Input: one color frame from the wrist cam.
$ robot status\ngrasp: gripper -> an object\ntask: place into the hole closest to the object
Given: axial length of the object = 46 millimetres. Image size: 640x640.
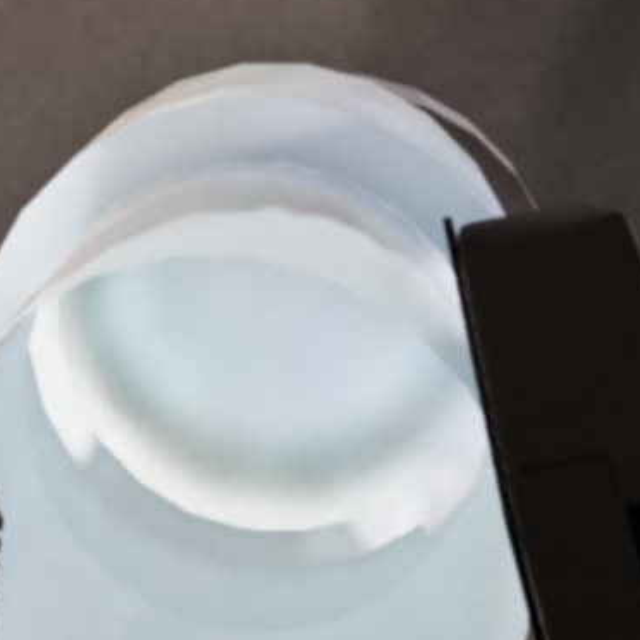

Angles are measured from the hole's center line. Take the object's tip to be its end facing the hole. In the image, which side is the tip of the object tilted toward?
Left

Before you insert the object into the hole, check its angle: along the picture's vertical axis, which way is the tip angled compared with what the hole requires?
Up

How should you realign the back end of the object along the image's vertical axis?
Tilt it up

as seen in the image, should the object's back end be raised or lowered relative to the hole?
it should be raised.
